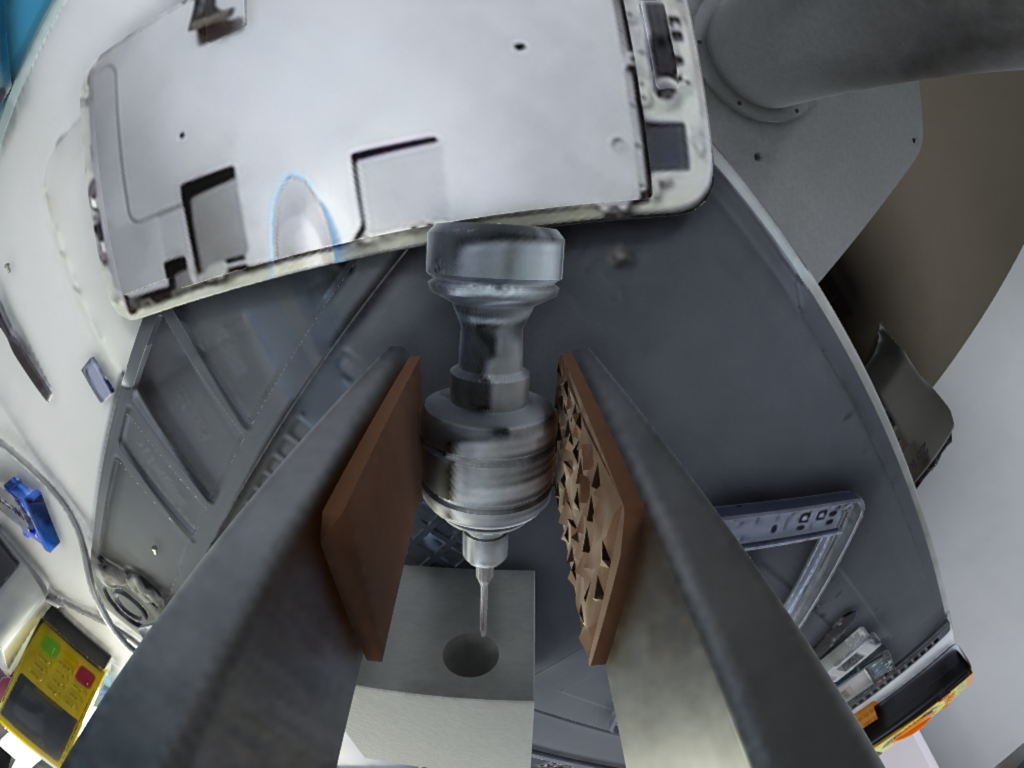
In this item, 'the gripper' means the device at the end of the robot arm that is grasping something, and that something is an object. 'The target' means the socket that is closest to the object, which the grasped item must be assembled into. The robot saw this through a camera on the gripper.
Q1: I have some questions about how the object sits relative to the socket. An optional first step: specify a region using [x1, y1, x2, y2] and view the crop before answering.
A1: [350, 498, 620, 768]
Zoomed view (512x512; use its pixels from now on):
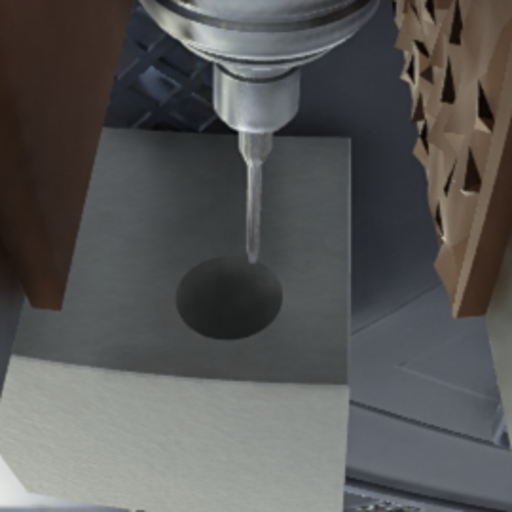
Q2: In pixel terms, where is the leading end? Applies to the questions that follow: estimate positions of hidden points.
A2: (252, 261)
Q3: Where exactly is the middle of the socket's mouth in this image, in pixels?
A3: (229, 296)
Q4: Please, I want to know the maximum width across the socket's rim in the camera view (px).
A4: 107
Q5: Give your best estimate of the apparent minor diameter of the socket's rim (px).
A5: 84
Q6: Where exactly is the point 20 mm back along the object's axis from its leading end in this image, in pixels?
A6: (255, 153)
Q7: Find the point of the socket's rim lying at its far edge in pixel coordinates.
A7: (224, 255)
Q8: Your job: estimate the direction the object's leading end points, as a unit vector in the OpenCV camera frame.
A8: [-0.05, 0.95, 0.30]
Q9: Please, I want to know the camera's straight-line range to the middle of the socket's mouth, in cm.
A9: 12.2 cm
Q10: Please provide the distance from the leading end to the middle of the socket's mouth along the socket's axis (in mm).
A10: 6.3
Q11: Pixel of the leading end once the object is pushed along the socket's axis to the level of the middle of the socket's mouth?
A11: (255, 287)
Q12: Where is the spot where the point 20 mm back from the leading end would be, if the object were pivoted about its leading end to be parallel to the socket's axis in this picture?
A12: (243, 163)
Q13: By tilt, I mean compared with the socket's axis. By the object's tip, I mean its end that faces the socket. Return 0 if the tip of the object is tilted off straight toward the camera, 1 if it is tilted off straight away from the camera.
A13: 0
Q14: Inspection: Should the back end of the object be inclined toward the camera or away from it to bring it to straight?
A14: The back end should be inclined 4° toward the camera.
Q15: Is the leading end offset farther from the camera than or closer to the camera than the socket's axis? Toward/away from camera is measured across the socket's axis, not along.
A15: Farther
